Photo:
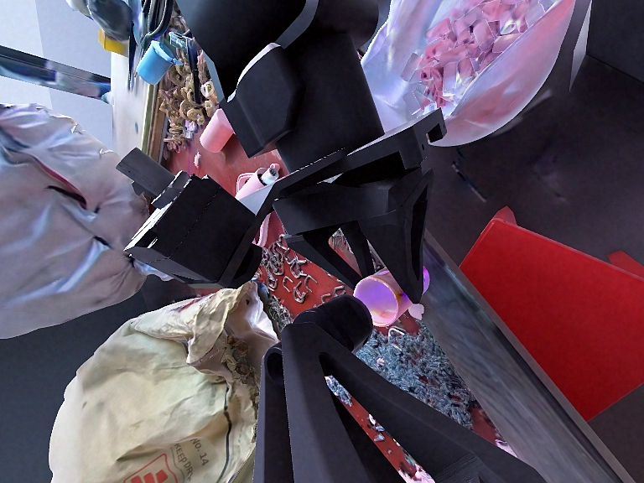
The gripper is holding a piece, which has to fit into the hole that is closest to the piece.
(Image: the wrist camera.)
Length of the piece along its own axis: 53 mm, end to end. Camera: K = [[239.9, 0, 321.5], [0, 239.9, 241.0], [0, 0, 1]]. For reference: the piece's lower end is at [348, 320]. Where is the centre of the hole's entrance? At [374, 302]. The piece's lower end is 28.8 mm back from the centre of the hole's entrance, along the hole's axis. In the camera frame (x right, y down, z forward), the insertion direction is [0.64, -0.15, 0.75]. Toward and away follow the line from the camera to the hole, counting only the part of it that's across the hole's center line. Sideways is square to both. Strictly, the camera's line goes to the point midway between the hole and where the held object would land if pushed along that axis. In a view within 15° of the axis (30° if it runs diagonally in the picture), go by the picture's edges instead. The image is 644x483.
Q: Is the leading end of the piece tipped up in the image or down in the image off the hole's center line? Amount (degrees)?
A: down, 1°
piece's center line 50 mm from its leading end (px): [283, 364]
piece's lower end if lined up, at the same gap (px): [348, 321]
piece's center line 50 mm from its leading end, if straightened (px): [272, 374]
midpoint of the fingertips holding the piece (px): [287, 338]
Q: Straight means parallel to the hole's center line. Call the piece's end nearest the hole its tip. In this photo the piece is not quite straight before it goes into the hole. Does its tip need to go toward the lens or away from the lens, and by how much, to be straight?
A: Toward the lens, 10°
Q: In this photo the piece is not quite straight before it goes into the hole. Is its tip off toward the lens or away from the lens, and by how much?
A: Away from the lens, 10°
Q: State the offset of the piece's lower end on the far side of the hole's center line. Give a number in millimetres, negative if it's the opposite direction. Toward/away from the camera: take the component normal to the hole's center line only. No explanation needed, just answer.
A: -0.6
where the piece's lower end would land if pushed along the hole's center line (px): [375, 301]
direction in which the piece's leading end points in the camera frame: [0.55, -0.03, 0.84]
